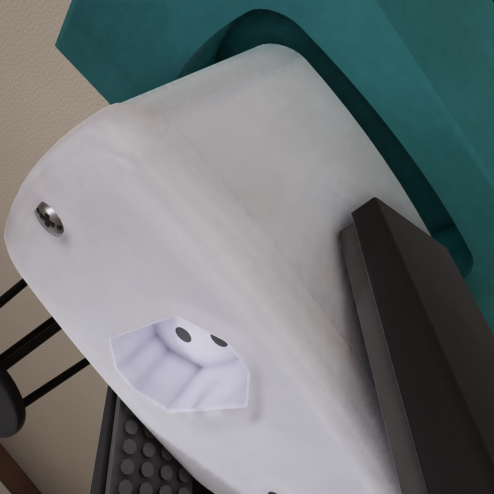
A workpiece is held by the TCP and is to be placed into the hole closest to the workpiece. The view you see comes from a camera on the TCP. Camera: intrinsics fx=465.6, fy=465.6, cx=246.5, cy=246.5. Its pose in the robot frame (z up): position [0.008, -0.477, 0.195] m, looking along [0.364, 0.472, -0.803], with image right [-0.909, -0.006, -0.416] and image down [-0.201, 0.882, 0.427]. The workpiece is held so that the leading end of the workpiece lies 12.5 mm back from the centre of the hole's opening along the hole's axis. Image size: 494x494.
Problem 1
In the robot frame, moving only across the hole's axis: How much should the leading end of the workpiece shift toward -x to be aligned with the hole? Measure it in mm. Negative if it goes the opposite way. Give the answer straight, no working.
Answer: -3.6
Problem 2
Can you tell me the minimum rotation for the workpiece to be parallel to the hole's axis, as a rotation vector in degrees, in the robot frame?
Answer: [-16, 5, 1]
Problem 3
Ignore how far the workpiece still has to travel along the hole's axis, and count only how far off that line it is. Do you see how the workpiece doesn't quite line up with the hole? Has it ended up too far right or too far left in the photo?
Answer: It's ended up too far right.
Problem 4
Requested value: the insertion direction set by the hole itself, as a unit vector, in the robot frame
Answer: [-0.19, -0.43, -0.88]
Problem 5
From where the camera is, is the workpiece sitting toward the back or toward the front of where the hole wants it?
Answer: back
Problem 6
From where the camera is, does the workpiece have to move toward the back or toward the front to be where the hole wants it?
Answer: front
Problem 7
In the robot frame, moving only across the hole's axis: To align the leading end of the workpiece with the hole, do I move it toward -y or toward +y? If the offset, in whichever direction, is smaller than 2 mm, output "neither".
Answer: -y
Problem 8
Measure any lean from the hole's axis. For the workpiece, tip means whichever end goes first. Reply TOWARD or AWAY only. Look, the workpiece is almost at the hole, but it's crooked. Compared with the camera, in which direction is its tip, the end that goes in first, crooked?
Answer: AWAY
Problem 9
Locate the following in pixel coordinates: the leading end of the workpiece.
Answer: (294, 231)
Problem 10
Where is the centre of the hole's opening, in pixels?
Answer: (305, 184)
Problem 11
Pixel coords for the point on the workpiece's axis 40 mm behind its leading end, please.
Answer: (196, 341)
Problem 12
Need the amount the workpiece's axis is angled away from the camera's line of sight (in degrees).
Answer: 43°
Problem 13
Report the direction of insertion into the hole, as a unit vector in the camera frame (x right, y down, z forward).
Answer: [0.54, -0.72, 0.44]
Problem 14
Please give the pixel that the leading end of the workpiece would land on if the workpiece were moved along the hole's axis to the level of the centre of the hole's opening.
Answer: (319, 196)
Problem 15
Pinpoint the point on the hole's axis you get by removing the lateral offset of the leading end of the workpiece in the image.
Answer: (280, 218)
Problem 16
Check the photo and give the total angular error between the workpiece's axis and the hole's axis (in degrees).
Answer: 17°
